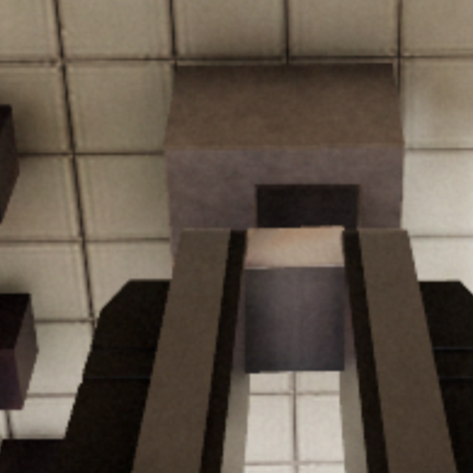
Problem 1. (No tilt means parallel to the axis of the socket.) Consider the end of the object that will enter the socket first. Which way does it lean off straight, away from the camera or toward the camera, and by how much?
Away from the camera, 18.3°
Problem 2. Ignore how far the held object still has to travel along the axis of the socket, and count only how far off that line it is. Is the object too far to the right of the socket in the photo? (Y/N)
N
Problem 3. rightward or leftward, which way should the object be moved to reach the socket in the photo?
rightward
